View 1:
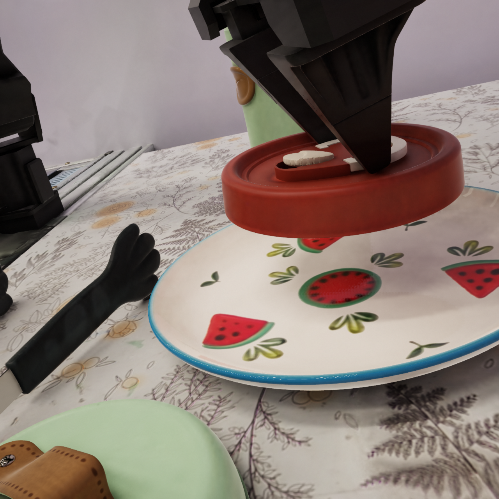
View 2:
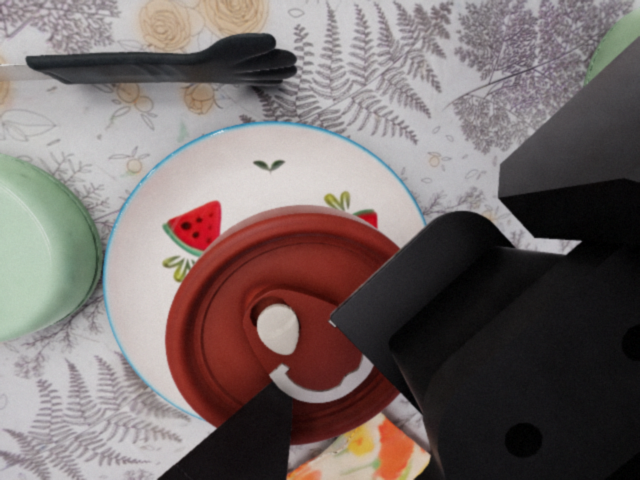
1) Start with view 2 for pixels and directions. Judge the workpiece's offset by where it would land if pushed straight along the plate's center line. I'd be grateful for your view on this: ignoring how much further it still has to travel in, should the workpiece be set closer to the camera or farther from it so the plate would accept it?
closer

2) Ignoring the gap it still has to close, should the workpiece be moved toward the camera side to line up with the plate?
Yes

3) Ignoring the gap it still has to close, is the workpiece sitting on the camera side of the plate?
No

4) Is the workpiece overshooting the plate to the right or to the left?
right

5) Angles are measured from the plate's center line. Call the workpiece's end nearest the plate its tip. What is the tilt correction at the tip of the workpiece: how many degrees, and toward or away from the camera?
4° away from the camera

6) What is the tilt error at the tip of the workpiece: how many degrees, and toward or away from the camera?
4° toward the camera
